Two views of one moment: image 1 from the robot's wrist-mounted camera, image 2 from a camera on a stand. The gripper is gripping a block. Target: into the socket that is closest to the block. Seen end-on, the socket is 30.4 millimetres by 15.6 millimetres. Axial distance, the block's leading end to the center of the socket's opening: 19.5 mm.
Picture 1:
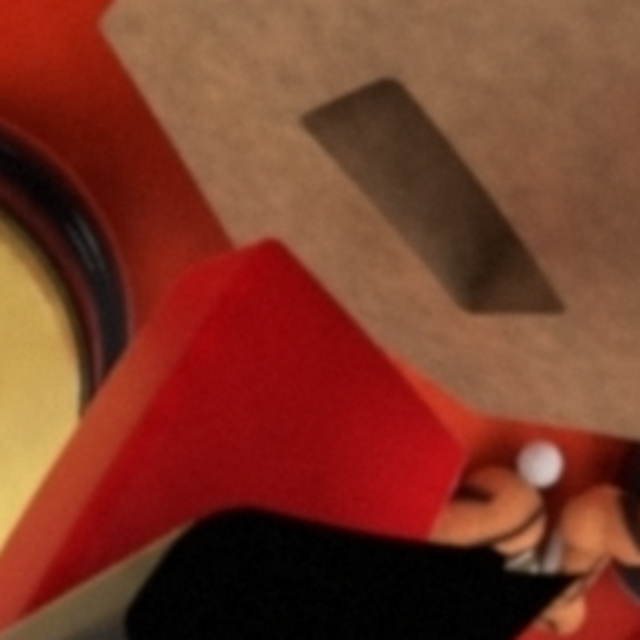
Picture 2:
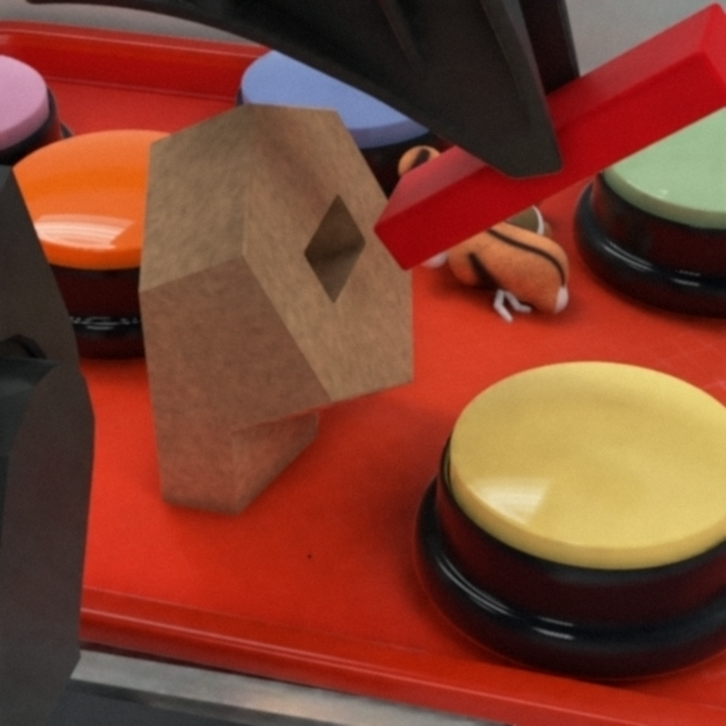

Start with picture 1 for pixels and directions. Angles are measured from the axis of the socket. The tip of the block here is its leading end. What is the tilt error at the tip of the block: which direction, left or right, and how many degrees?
Left, 4°
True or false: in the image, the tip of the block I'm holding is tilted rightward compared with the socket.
False
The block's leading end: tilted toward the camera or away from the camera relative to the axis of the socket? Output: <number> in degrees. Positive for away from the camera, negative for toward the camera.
8
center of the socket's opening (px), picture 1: (436, 211)
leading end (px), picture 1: (336, 356)
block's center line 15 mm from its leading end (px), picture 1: (255, 496)
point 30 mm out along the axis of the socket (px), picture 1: (270, 450)
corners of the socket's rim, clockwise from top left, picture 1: (294, 118), (393, 72), (570, 314), (464, 314)
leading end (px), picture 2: (402, 223)
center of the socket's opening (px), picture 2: (336, 247)
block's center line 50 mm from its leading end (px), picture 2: (572, 132)
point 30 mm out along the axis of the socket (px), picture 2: (440, 211)
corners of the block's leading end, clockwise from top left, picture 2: (401, 174), (433, 217), (402, 275), (369, 230)
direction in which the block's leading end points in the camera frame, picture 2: [-0.76, 0.37, 0.53]
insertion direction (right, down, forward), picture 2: [-0.84, 0.26, 0.48]
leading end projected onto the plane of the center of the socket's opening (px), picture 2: (335, 247)
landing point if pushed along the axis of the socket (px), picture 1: (438, 211)
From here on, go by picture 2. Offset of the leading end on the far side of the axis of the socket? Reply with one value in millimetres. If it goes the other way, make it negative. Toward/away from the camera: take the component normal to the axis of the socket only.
-0.1
